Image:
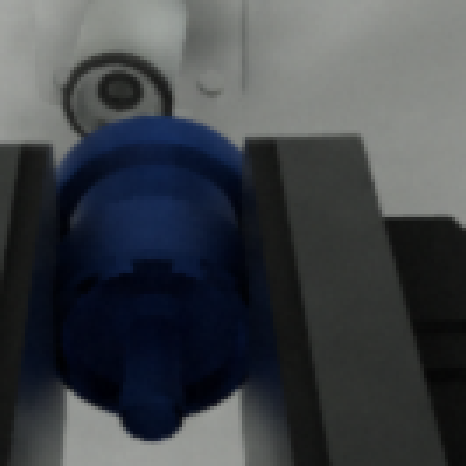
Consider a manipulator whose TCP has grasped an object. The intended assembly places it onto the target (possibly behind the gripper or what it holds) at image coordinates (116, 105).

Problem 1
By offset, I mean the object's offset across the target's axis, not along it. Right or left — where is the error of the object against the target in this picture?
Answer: Right
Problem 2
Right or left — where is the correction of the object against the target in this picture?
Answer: Left
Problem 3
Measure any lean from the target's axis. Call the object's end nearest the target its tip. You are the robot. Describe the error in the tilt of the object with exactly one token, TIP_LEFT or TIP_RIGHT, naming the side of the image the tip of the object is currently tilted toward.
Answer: TIP_LEFT
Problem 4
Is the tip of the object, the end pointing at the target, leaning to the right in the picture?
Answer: No
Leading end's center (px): [153, 202]
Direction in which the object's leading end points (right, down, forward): [0.05, -0.59, 0.81]
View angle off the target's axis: 30°
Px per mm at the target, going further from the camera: 11.7
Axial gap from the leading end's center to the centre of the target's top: 12.9 mm
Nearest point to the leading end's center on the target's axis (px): [95, 197]
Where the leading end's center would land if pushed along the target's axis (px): [169, 109]
